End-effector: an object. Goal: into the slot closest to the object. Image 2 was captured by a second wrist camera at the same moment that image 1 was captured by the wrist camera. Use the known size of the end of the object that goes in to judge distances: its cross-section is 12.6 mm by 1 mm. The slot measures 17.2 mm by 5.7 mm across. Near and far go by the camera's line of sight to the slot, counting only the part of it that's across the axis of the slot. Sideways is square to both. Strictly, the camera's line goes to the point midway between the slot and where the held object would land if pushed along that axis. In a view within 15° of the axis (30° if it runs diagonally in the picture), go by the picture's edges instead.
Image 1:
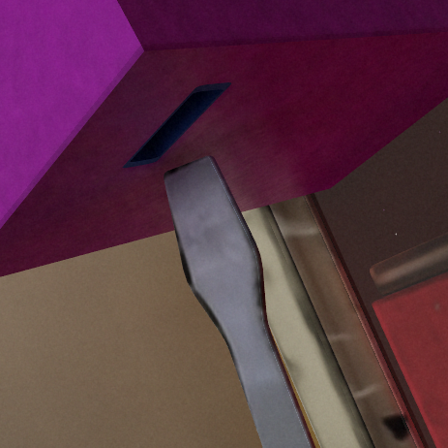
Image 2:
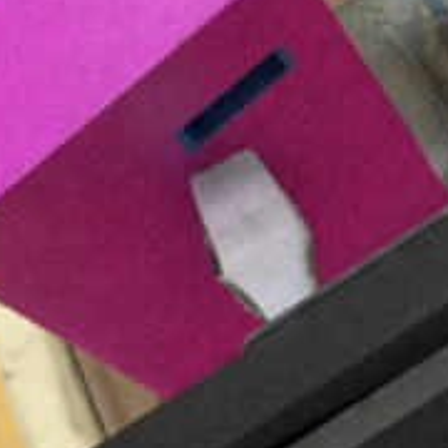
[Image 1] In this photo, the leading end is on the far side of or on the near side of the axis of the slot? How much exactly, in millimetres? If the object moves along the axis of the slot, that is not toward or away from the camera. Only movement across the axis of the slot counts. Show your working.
Image 1: leading end at (184, 160), slot at (174, 127)
Image 2: leading end at (218, 160), slot at (235, 98)
Let g be the gap along the axis, d the offset away from image 1's camera, and s the offset to the right in image 1
s ≈ -1.0 mm
In image 1 it looks 5.0 mm out along the axis: 0.94 g + 0.34 d = 5.0
In image 2 it looks -7.5 mm across the axis (right is positive): -0.68 d + 0.73 s = -7.5
Solving: g = 1.7 mm, d = 10.0 mm
Final answer: 10.0 mm to the far side

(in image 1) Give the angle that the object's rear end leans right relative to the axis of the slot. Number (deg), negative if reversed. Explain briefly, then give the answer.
Leading end at (184, 160)
30 mm back along its center line: (257, 358)
If it were straight, that would be at (283, 346)
The difference has a component of 28.8 px left
At about 7.25 px/mm, that's 28.8 / 7.25 = 4.0 mm
Its rear end leans asin(4.0 / 30) = 8° that way, so its leading end points right
Final answer: -8

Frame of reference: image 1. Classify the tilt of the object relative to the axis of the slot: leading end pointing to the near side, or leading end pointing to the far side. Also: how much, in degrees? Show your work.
If it were straight, the object would be seen about 72° from end-on
It's seen about 77° from end-on
Its rear end leans 77 - 72 = 5° to the far side, so its leading end points to the near side
Final answer: 5 degrees to the near side

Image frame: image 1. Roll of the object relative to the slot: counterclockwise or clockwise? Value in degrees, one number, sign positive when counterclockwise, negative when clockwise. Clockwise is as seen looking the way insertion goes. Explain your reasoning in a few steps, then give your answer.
Across its leading end, its midline runs from (162, 174) to (208, 146)
Matched to the slot, that would run from (165, 173) to (205, 147)
So it's rolled about 7° clockwise
Final answer: -7

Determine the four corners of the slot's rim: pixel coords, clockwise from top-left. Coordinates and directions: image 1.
(194, 92), (224, 88), (158, 157), (128, 163)

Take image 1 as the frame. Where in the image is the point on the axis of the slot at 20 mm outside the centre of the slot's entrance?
(243, 255)

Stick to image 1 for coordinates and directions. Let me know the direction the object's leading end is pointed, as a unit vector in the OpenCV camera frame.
[-0.34, -0.92, 0.22]

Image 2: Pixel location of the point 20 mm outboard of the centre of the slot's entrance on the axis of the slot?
(314, 195)

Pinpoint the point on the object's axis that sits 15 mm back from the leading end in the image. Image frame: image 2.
(259, 241)

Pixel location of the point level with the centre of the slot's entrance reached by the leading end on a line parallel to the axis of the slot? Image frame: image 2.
(211, 152)

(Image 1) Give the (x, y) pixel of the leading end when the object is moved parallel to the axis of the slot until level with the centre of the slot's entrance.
(179, 150)

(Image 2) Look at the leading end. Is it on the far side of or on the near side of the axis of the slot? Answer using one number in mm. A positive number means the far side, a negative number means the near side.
6.7

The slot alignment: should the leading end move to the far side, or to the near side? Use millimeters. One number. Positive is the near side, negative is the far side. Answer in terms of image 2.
6.7

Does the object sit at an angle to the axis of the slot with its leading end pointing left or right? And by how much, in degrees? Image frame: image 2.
9 degrees right
